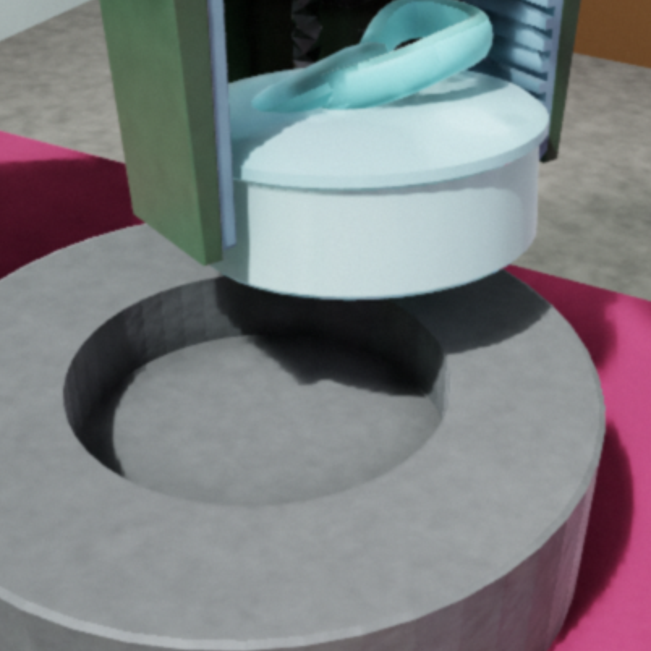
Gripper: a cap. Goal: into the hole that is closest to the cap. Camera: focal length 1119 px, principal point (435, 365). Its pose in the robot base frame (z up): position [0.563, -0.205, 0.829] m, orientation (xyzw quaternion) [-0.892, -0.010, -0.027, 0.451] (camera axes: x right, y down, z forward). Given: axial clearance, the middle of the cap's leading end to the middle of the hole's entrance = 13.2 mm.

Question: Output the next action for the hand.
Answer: Swing the cap's tail end 3° right and 8° toward the camera, pivoting on its lower end. Move the cap 19.0 mm left and 27.3 mm toward the camera. Then guide it straight in.

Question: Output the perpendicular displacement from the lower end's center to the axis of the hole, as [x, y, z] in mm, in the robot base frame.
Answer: [-16.7, -28.8, 0.0]

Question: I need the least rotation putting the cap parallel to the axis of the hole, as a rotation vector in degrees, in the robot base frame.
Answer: [8, 4, 0]

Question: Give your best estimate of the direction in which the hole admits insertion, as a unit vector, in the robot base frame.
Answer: [0.00, 0.00, -1.00]

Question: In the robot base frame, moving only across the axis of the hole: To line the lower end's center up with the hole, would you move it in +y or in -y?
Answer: -y
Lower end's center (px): (366, 230)
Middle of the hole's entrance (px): (261, 374)
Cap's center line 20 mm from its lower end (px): (361, 126)
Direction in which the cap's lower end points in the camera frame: [0.01, 0.88, 0.47]
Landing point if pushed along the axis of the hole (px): (365, 289)
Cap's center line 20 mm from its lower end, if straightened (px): (369, 132)
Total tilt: 9°
